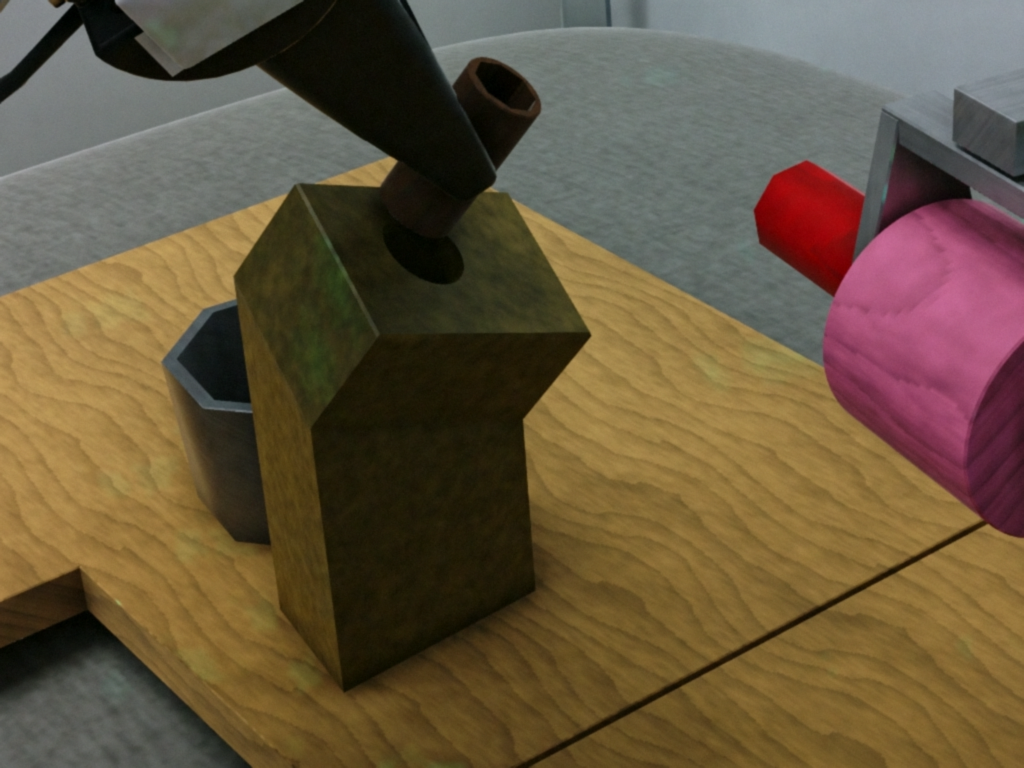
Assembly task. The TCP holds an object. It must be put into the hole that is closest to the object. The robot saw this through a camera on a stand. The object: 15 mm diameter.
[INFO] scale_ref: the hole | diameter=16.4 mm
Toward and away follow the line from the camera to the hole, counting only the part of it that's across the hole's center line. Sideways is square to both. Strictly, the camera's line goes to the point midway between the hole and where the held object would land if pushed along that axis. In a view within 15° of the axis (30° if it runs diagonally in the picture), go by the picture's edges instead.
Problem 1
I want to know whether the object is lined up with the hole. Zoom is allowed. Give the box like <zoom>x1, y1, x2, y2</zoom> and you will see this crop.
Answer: <zoom>280, 10, 600, 330</zoom>
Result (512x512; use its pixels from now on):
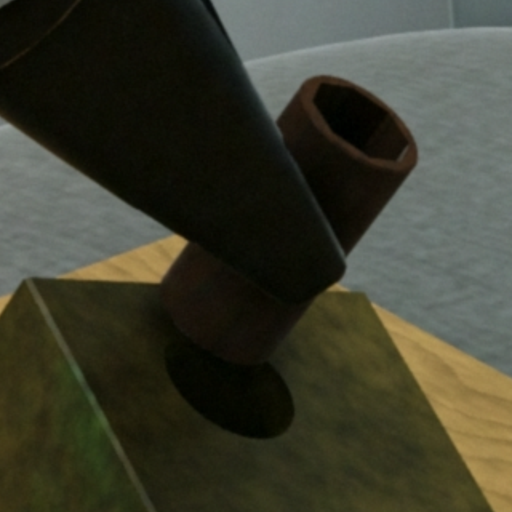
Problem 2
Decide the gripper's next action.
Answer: Tilt the object's back end 4 degrees closer to the camera, pivoting on its leading end. Shift the object 5.4 mm right and 5.5 mm closer to the camera. Then slide it straight in.
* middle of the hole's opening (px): (229, 382)
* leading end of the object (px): (216, 317)
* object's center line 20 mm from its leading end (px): (311, 189)
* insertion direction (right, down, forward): [-0.51, 0.63, 0.58]
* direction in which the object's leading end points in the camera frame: [-0.54, 0.66, 0.53]
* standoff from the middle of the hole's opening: 2.3 mm
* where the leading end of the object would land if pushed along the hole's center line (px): (206, 331)
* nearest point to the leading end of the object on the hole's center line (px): (239, 369)
